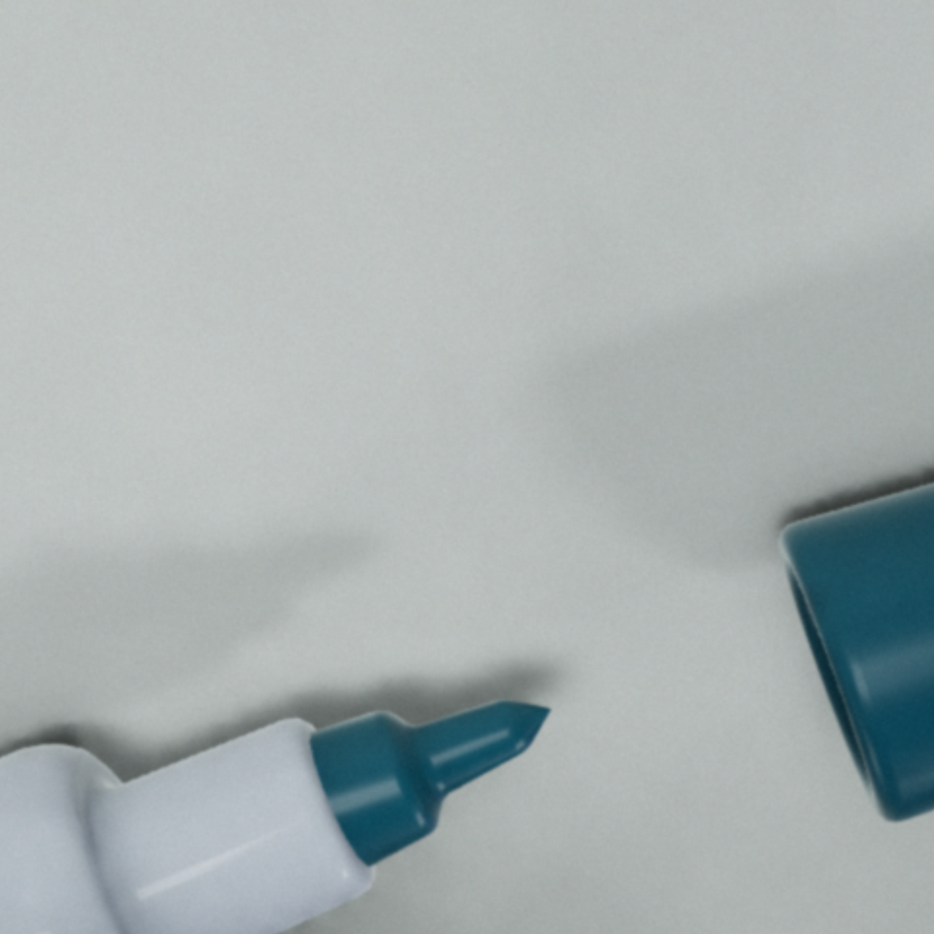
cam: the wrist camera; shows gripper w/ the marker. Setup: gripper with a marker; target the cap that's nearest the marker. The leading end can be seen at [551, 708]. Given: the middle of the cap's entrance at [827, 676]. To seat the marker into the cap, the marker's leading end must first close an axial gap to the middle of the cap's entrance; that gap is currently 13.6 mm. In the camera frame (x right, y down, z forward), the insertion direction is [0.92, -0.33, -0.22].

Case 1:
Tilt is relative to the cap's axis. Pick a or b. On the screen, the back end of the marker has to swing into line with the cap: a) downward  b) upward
b
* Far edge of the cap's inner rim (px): [821, 677]
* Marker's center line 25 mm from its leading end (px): [123, 892]
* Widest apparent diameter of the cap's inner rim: 229 px
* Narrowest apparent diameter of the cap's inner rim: 12 px
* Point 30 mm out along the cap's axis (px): [280, 851]
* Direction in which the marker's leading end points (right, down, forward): [0.89, -0.41, -0.21]
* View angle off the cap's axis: 87°
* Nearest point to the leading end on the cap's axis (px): [571, 758]
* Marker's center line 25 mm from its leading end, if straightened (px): [109, 852]
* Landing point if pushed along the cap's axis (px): [810, 624]
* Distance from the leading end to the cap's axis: 3.5 mm
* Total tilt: 5°
